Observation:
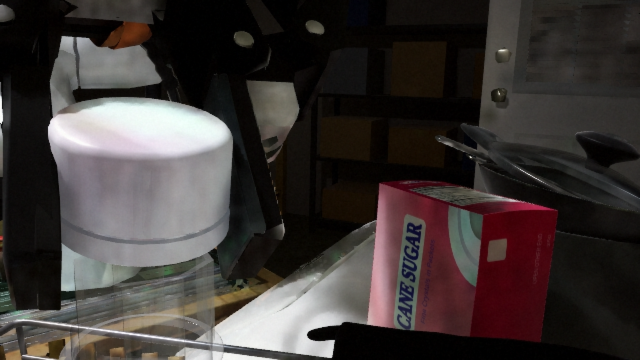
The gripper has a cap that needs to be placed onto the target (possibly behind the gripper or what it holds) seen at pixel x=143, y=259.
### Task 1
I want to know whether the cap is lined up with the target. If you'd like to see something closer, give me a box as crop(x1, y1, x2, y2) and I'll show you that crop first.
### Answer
crop(10, 70, 280, 340)
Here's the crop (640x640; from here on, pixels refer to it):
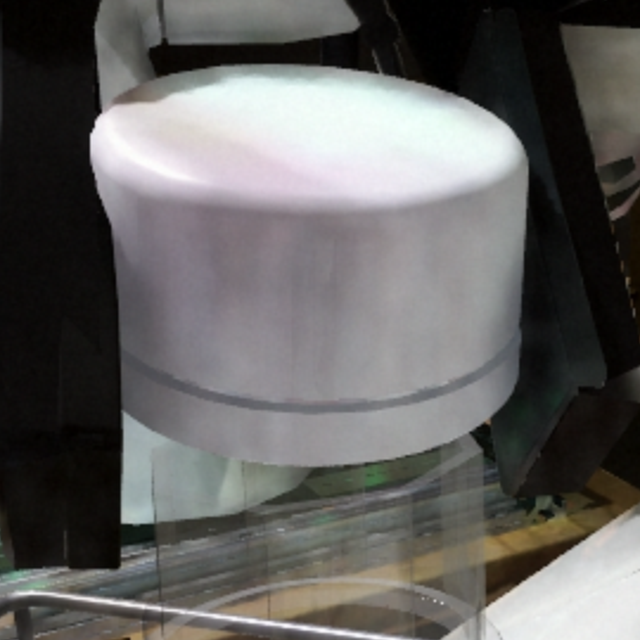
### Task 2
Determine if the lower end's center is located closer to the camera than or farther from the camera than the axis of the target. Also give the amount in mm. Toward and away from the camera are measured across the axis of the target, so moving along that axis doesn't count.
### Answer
Closer, 1.5 mm
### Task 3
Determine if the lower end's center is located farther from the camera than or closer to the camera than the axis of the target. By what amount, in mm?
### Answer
Closer, 1.5 mm
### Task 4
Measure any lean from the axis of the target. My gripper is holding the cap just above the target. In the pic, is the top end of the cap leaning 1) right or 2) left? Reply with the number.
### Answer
1
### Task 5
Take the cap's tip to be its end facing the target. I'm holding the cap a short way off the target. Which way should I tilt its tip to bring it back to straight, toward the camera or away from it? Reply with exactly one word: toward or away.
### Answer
toward
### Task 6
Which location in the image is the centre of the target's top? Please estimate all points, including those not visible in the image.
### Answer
(316, 449)
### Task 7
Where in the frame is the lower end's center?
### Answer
(316, 355)
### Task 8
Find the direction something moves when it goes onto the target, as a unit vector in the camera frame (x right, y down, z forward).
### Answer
[-0.03, 0.98, 0.19]
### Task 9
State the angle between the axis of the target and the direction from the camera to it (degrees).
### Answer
71°
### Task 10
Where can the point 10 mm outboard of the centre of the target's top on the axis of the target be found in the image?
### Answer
(311, 331)
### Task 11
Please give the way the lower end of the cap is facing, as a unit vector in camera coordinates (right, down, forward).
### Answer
[-0.16, 0.90, 0.41]
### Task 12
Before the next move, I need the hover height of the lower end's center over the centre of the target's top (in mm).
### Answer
8.4 mm
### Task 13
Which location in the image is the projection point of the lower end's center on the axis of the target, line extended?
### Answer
(312, 350)
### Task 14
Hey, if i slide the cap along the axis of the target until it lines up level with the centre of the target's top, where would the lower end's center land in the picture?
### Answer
(320, 455)
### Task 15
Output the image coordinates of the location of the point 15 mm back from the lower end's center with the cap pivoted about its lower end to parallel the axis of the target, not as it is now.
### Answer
(309, 167)
